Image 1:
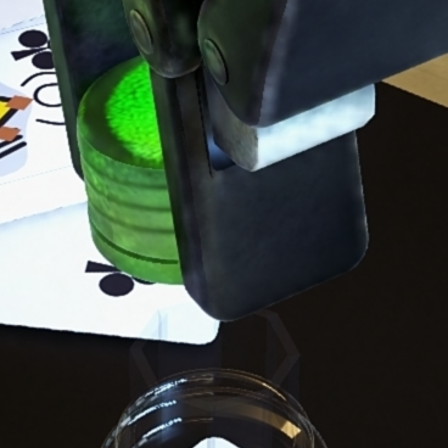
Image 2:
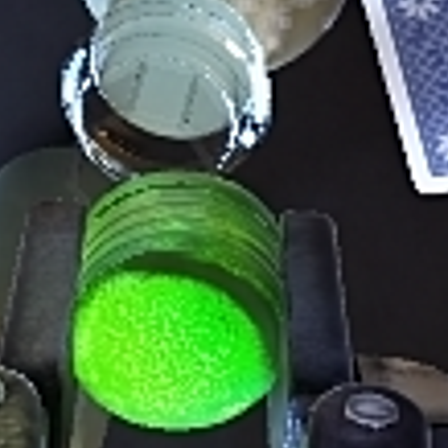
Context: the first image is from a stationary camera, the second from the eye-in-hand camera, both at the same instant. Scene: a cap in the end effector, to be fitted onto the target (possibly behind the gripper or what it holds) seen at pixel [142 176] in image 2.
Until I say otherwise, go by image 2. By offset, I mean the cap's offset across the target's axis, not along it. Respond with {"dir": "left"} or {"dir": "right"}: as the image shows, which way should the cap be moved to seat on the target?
{"dir": "left"}
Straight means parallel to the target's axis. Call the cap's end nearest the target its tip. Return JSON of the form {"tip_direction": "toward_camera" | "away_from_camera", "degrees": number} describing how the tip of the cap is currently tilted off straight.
{"tip_direction": "away_from_camera", "degrees": 4.4}
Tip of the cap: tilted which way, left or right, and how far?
6.3° to the left
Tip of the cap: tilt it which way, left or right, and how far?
6.3° to the right
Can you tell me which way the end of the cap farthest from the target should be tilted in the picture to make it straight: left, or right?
Left
